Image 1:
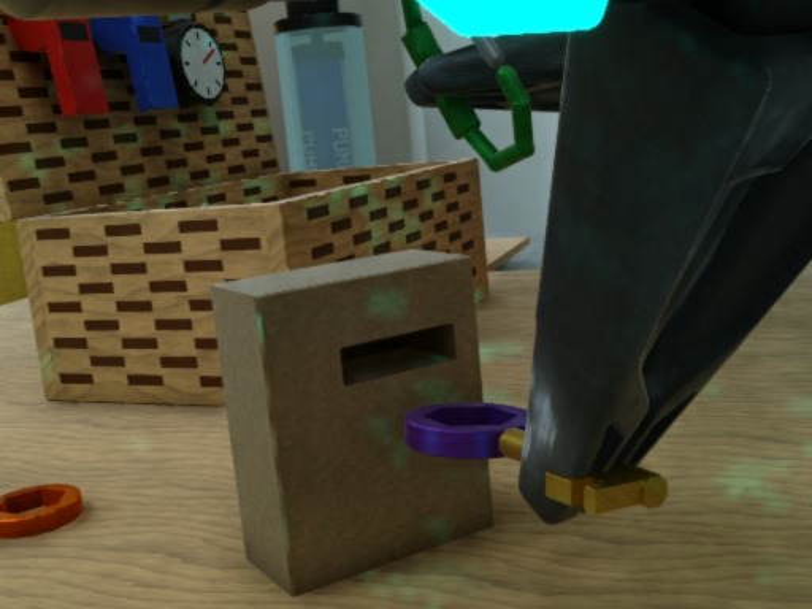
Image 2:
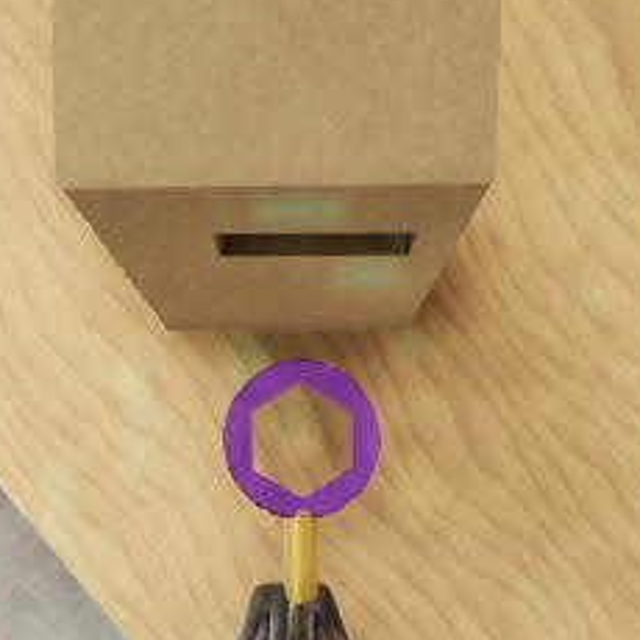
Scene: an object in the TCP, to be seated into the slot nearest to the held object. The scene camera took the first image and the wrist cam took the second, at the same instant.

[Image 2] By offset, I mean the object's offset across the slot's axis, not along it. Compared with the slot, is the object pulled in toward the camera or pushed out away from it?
Pushed out
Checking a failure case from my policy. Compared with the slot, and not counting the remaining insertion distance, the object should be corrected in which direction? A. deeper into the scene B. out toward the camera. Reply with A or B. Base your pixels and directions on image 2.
B
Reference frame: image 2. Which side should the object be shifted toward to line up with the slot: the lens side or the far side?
the lens side
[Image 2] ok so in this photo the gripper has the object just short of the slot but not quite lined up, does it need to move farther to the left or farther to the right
farther to the right
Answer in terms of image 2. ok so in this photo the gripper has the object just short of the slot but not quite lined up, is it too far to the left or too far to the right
too far to the left
